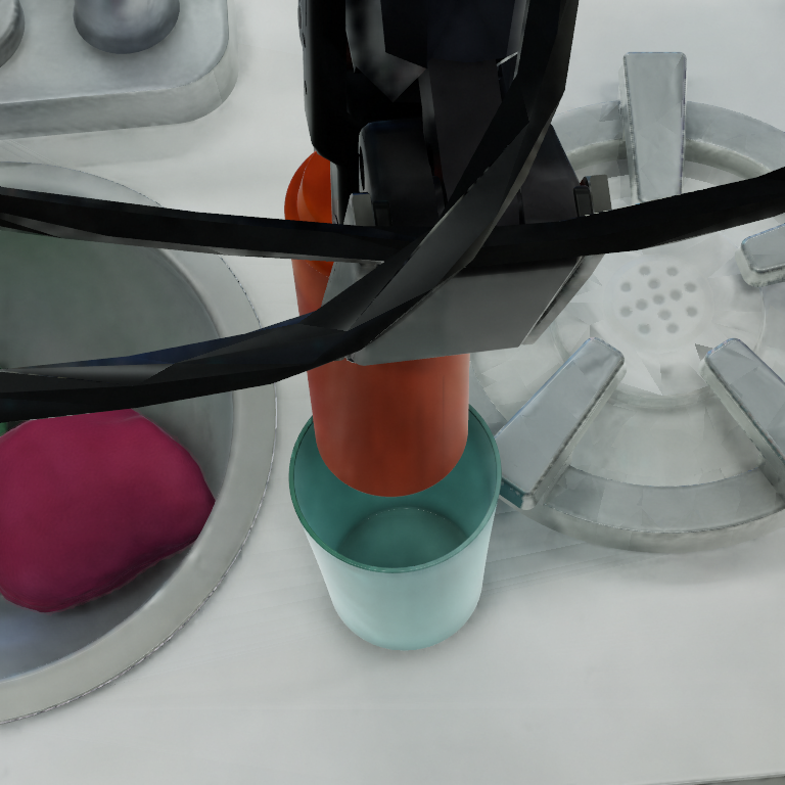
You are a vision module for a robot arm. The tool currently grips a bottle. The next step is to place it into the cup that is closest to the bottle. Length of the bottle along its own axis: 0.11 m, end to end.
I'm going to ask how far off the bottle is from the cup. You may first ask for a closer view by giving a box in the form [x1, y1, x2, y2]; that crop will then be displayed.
[170, 300, 620, 750]
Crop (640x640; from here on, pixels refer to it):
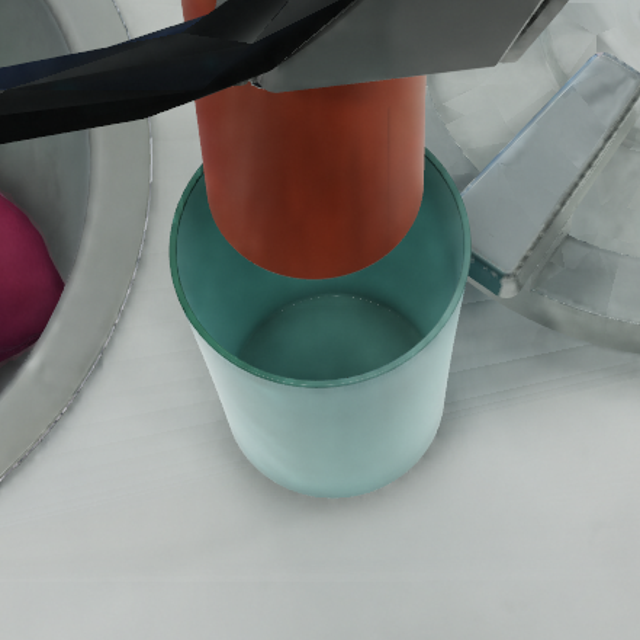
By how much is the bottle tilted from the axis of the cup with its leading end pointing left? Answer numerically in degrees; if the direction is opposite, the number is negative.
+1.2
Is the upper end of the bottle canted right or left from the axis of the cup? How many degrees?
right, 1.2 degrees
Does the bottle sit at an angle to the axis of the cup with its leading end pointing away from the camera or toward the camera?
toward
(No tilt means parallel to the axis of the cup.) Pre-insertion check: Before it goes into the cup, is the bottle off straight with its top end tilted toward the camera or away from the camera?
Its top end is tilted 5.1° away from the camera.
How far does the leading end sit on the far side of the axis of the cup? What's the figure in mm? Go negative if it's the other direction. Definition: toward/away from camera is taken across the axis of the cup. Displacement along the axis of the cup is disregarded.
+7.9
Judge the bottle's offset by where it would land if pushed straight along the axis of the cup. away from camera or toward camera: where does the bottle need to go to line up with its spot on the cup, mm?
toward camera, 7.9 mm
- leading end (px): (315, 187)
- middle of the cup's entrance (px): (319, 244)
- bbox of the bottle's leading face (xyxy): [207, 95, 423, 283]
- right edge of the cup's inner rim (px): (463, 230)
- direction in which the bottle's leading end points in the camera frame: [0.03, 0.51, 0.86]
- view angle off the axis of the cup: 23.5 degrees
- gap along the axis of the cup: 4.0 mm
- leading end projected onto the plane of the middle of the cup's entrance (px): (316, 198)
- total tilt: 5.2 degrees
